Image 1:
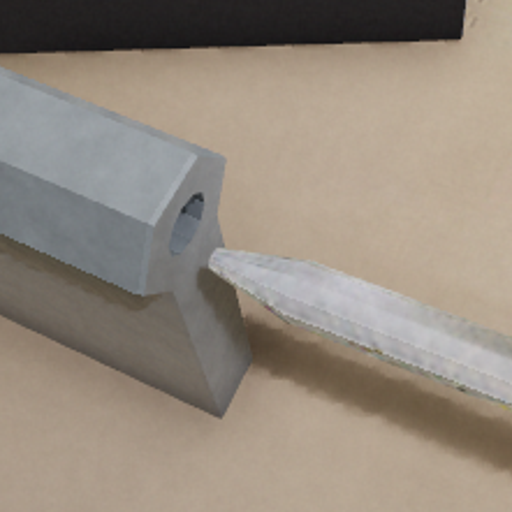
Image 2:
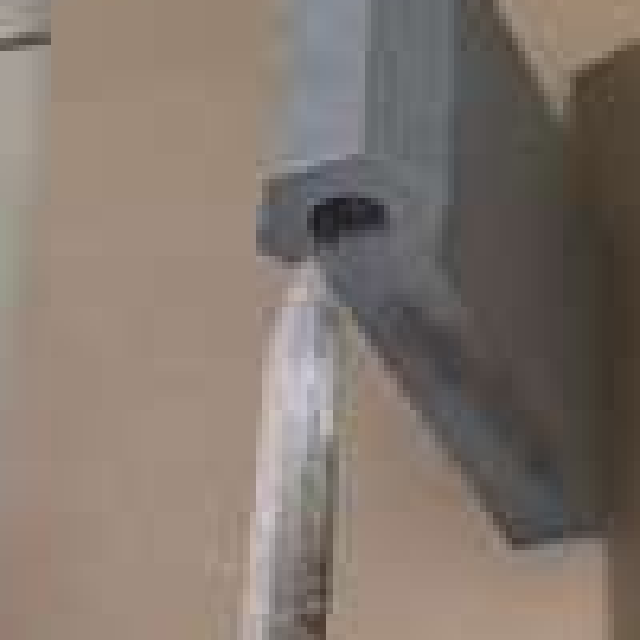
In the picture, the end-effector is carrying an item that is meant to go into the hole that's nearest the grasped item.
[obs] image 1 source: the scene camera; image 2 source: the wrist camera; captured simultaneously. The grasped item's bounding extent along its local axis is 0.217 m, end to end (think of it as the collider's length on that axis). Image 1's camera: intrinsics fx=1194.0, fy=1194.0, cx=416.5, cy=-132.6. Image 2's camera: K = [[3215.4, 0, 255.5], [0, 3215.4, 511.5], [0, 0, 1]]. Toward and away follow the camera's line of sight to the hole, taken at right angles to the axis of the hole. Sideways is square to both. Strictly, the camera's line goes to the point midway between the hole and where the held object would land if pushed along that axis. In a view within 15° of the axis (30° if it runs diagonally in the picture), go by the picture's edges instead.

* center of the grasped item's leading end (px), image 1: (214, 258)
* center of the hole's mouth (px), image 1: (187, 224)
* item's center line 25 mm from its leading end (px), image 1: (471, 357)
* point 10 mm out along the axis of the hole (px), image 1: (281, 264)
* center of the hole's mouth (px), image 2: (350, 223)
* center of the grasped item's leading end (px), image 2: (312, 269)
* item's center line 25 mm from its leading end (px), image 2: (293, 537)
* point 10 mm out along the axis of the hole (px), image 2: (344, 329)
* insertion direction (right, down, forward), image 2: [0.06, -0.80, 0.60]
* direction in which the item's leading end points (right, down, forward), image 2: [0.06, -0.77, 0.64]
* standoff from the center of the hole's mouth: 4.4 mm
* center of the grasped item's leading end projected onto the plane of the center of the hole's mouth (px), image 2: (315, 223)
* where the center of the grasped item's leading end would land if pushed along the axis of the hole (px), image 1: (172, 240)

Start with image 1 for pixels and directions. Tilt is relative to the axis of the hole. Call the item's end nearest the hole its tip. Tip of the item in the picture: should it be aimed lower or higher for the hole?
higher

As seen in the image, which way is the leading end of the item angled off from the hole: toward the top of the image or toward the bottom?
bottom

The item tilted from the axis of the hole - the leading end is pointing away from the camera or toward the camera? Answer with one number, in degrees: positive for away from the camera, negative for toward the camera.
2

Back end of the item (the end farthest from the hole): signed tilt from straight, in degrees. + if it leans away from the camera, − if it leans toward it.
-2°
